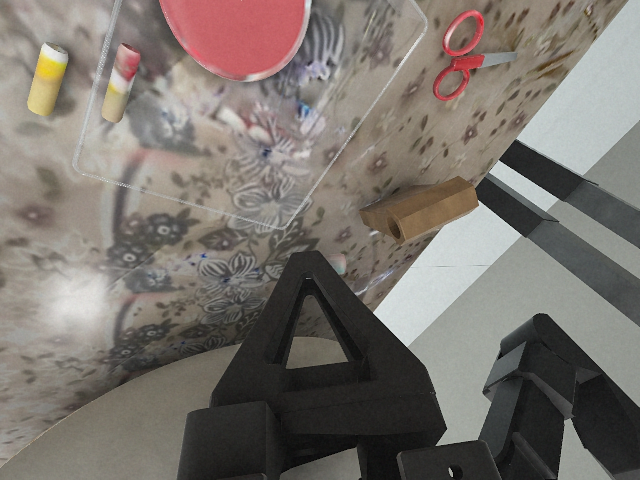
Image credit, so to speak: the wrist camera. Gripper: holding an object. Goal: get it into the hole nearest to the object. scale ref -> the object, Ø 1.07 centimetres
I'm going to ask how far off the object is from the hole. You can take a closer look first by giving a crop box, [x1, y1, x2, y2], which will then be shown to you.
[310, 200, 410, 300]
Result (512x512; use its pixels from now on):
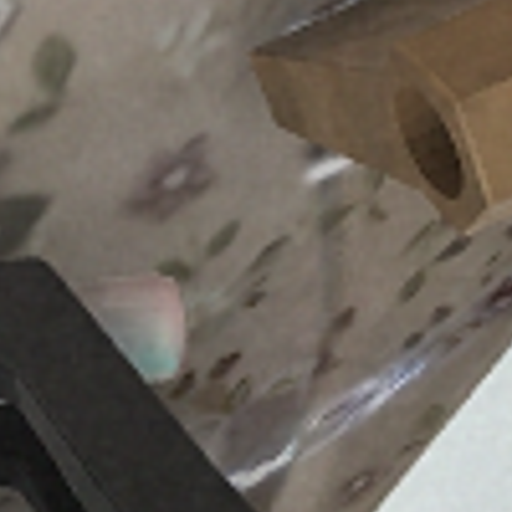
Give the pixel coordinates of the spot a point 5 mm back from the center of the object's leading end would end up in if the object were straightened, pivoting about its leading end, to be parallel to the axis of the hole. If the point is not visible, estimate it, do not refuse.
[133, 345]
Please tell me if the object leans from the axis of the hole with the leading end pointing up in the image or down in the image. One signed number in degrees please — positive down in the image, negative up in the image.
+18
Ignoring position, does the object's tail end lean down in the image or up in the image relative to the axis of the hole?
Up
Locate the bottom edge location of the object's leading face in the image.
[185, 378]
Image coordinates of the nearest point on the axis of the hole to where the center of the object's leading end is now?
[163, 266]
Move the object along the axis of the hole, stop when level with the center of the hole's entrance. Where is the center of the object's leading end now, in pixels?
[430, 205]
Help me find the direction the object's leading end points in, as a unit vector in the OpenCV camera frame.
[0.99, -0.12, 0.08]
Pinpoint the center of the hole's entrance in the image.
[428, 142]
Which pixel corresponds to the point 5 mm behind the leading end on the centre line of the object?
[128, 330]
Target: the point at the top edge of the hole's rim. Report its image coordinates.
[400, 85]
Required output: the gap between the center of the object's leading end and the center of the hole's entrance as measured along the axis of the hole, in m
0.0289 m
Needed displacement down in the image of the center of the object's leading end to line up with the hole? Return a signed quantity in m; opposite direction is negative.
-0.0057
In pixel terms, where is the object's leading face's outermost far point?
[170, 326]
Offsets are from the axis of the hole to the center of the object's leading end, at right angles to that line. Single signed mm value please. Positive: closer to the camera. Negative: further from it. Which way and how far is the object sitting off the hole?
-7.7
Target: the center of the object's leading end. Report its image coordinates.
[177, 324]
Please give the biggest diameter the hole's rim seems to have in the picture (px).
126 px
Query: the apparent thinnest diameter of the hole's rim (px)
44 px
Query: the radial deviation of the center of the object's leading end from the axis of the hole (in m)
0.0096 m
